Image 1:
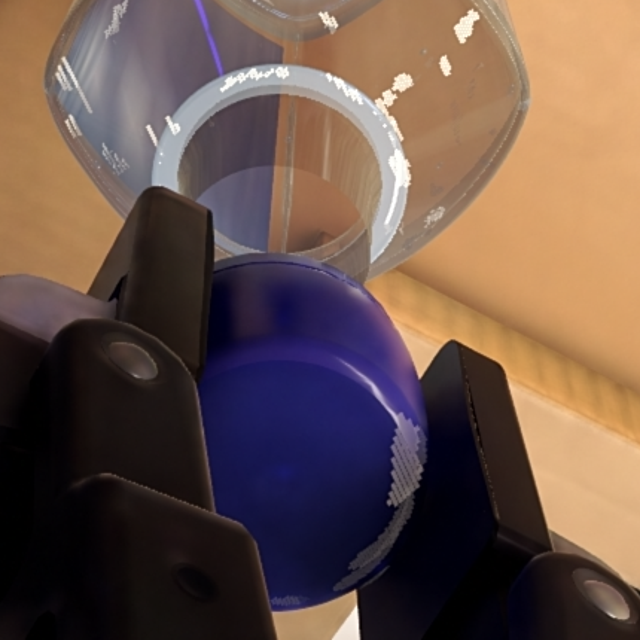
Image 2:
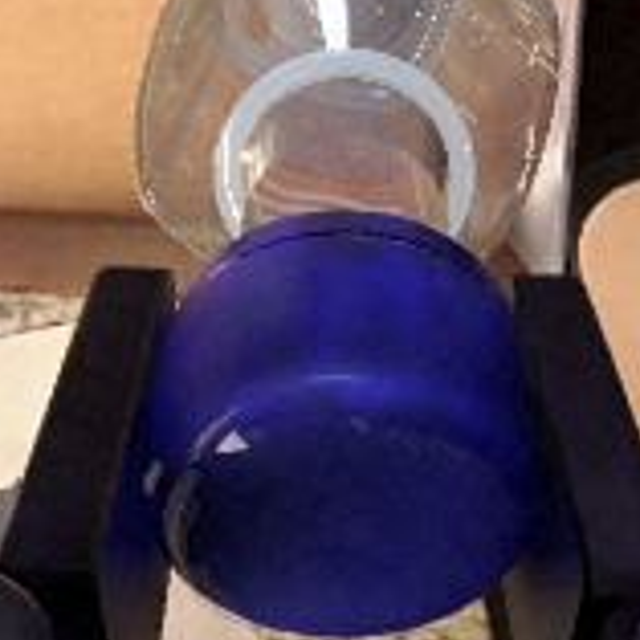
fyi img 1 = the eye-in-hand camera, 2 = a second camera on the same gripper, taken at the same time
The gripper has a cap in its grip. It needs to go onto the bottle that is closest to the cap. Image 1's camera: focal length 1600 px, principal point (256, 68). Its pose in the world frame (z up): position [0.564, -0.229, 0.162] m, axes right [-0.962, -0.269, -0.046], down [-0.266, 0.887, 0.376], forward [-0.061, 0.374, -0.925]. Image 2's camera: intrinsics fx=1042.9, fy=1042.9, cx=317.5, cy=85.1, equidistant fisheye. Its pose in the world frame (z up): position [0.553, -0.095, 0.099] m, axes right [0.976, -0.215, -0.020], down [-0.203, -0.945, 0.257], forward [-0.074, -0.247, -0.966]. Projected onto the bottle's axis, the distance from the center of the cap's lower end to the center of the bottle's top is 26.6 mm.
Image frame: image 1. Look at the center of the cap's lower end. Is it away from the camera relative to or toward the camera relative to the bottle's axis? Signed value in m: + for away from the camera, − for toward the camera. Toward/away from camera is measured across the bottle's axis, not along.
0.0005

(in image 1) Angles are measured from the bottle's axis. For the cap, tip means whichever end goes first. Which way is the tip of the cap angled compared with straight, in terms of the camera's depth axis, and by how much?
Away from the camera, 8.4°

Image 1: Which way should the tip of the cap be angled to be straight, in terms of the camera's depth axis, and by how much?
Toward the camera, 8.4°

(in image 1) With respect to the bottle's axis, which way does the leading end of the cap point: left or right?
Left

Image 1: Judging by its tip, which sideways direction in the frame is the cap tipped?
Left
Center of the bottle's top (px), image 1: (274, 253)
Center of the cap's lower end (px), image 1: (265, 381)
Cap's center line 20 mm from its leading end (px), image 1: (276, 475)
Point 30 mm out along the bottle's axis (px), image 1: (264, 395)
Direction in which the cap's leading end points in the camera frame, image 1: [-0.04, -0.24, 0.97]
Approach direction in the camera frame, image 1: [0.05, -0.38, 0.93]
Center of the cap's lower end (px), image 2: (344, 348)
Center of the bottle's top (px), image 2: (345, 233)
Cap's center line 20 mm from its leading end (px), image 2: (341, 520)
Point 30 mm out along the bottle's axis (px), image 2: (347, 373)
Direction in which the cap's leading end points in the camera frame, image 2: [0.03, -0.41, 0.91]
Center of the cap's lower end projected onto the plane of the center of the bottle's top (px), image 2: (343, 230)
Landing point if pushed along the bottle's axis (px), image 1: (274, 257)
